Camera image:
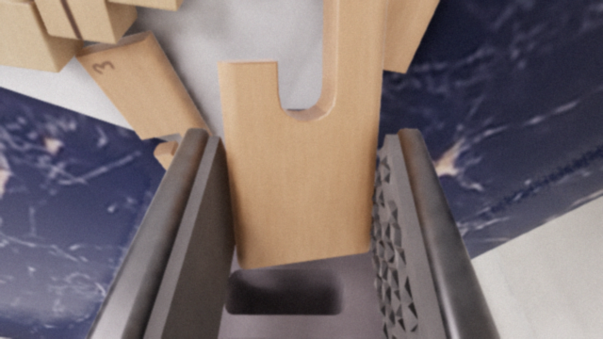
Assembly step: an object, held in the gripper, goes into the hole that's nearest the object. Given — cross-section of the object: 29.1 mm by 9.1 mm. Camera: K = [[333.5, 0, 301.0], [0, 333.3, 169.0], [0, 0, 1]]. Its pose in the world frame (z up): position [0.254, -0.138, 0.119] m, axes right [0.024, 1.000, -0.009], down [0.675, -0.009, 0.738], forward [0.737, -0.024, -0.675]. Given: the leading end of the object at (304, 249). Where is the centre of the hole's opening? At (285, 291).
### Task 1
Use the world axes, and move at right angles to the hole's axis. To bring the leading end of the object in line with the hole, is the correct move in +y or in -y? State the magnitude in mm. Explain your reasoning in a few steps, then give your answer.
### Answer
Move right ≈ -5.5 mm, along [0.00, 0.99, -0.11]
Move away from the camera ≈ 0.4 mm, along [0.00, -0.11, -0.99]
y: -5.5 × 0.99 + 0.4 × -0.11 = -5.5 mm
=> -y, 5.5 mm

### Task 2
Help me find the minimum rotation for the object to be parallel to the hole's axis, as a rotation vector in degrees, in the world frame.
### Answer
[0, 26, 0]

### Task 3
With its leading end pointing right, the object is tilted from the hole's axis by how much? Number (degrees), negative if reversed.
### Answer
-3

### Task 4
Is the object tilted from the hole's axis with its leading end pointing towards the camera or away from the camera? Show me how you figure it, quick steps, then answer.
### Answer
If it were straight, the object would be seen about 29° from end-on
It's seen about 55° from end-on
Its rear end leans 55 - 29 = 26° away from the camera, so its leading end points towards the camera
=> Towards

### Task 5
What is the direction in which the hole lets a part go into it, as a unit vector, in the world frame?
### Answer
[1.00, 0.00, 0.00]

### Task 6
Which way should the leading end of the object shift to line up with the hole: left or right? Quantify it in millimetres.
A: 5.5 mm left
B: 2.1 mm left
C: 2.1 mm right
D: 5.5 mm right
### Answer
A

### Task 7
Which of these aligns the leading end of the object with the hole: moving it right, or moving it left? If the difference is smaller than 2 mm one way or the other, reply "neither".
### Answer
Left

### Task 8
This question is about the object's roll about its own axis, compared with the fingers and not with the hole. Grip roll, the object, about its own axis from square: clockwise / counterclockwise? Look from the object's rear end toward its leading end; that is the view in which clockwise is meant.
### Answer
Counterclockwise

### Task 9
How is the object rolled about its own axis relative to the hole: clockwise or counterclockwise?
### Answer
Counterclockwise

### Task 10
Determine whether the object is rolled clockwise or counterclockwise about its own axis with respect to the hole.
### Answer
Counterclockwise
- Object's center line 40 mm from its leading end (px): (301, 59)
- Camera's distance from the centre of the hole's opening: 9.6 cm
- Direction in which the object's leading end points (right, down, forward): [0.01, 0.93, 0.37]
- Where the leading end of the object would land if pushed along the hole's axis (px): (305, 290)
